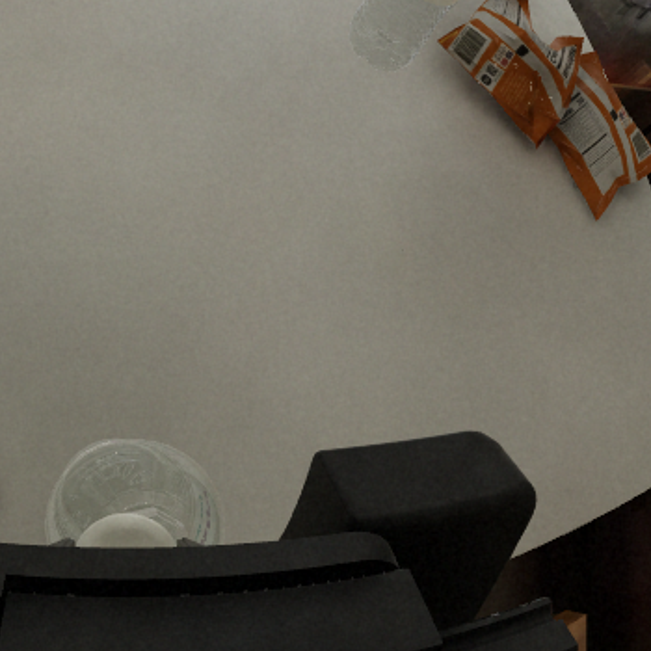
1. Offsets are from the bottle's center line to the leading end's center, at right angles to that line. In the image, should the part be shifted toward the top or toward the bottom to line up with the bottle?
Toward the top
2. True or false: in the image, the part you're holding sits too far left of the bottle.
True
